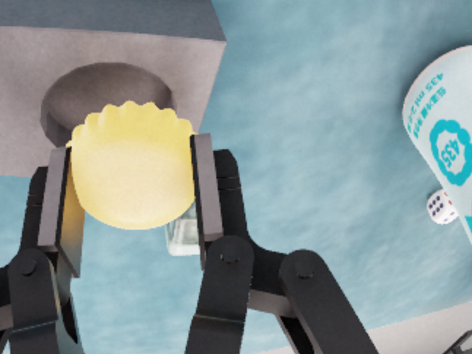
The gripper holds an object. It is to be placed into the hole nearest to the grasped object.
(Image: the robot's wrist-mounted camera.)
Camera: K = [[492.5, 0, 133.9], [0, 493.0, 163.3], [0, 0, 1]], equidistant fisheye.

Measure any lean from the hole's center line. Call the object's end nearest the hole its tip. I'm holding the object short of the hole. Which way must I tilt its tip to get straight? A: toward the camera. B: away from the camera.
A

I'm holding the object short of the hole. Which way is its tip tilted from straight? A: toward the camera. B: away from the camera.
B

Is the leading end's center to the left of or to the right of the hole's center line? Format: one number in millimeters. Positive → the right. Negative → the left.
+8.6

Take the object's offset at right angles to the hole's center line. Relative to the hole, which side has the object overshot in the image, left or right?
Right

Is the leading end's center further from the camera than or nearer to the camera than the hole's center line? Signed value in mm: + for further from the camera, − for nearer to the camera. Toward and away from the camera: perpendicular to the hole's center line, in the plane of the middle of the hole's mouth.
+3.5

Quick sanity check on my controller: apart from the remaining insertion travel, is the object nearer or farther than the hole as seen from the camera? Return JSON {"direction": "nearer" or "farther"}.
{"direction": "farther"}

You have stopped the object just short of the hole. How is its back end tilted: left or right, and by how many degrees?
Left, 6°

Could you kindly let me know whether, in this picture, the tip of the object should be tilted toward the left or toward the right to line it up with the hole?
The tip should be tilted toward the left.
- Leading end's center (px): (136, 154)
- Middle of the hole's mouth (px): (108, 117)
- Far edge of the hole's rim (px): (112, 163)
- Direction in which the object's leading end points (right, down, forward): [0.03, -0.63, 0.77]
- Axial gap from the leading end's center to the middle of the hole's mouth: 15.5 mm
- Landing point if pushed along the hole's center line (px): (133, 122)
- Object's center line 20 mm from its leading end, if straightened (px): (140, 201)
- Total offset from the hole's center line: 9.3 mm
